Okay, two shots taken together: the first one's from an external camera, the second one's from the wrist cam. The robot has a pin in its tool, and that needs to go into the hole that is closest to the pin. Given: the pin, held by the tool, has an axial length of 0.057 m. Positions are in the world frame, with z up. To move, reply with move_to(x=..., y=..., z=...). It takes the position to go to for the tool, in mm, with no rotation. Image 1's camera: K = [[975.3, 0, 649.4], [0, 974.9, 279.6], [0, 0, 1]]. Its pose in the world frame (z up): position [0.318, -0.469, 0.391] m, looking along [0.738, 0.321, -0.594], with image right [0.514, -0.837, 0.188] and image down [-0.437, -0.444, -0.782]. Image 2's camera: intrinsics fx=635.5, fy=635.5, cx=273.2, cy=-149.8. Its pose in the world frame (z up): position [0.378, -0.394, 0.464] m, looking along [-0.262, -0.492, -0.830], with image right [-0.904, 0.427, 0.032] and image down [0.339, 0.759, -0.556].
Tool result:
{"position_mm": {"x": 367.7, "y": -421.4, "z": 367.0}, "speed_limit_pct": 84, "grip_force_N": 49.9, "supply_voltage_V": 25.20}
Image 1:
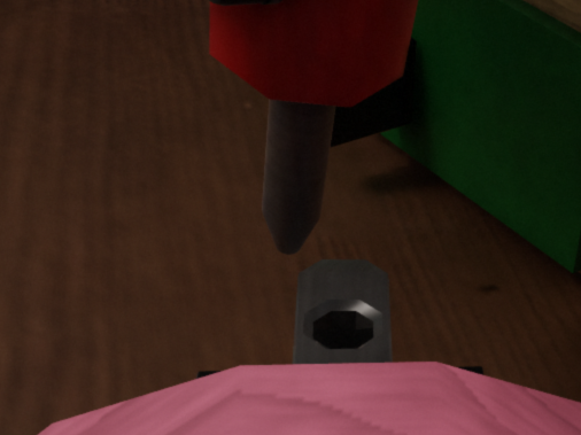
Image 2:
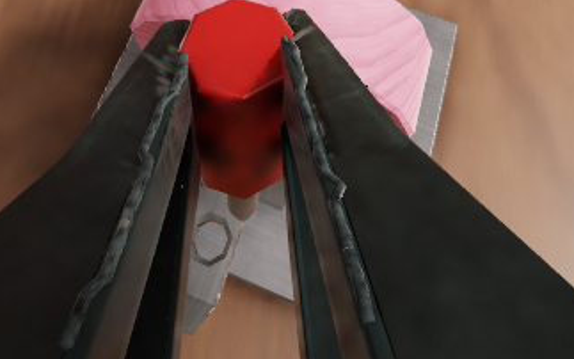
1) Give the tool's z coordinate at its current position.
367.0 mm
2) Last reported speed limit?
84%
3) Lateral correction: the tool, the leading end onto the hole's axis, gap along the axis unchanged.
move_to(x=375.4, y=-421.5, z=367.0)
